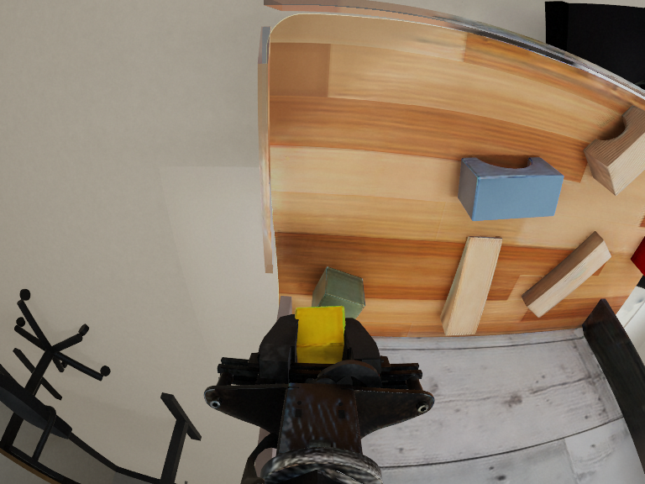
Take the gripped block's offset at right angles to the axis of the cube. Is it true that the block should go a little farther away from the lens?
Yes

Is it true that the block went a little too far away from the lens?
No

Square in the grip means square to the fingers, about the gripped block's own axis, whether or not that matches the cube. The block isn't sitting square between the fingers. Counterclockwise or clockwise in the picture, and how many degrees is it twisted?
Counterclockwise, 5.7°

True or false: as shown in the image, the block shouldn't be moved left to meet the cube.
True

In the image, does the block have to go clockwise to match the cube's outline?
Yes.
